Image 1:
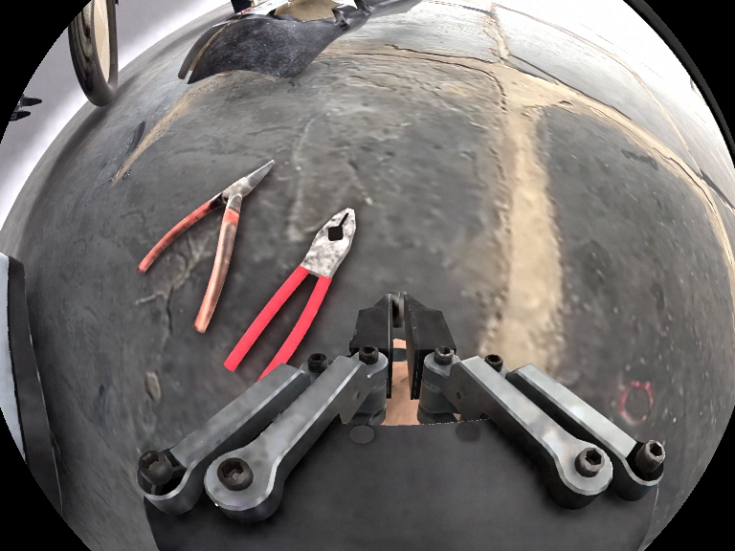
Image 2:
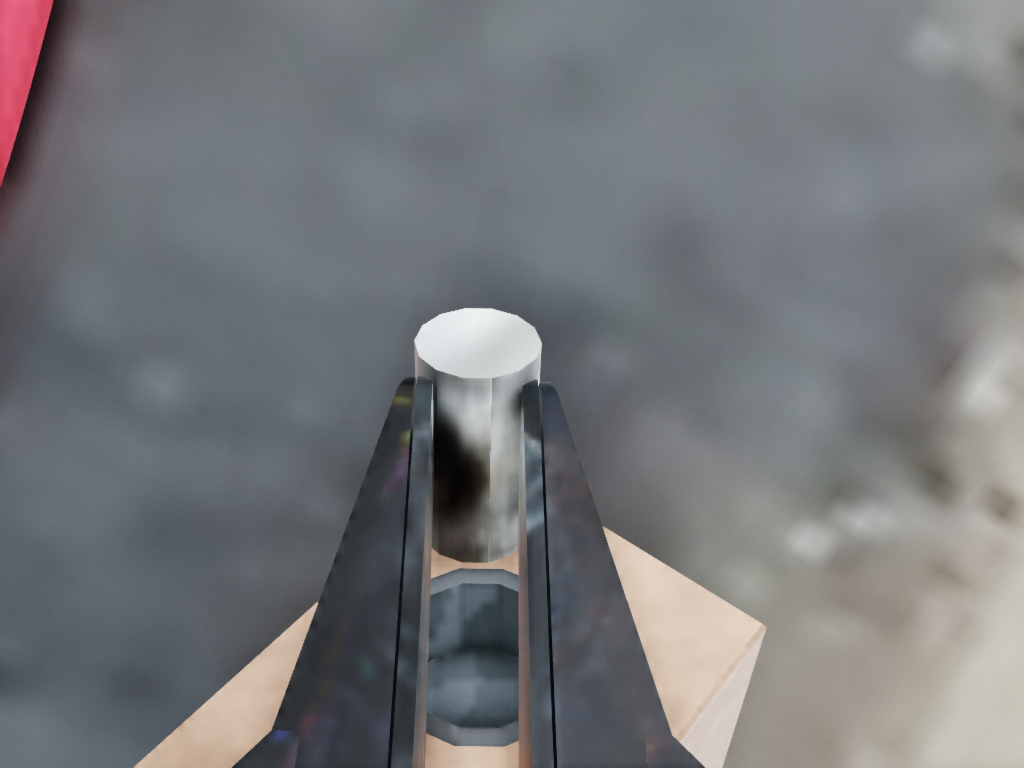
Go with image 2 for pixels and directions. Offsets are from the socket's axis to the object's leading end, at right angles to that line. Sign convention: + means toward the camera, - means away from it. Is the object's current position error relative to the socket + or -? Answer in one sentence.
The error is -.

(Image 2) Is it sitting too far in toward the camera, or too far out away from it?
Too far out away from it

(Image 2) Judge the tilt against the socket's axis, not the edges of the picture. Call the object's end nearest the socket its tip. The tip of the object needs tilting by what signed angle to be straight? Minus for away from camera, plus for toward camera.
-9°
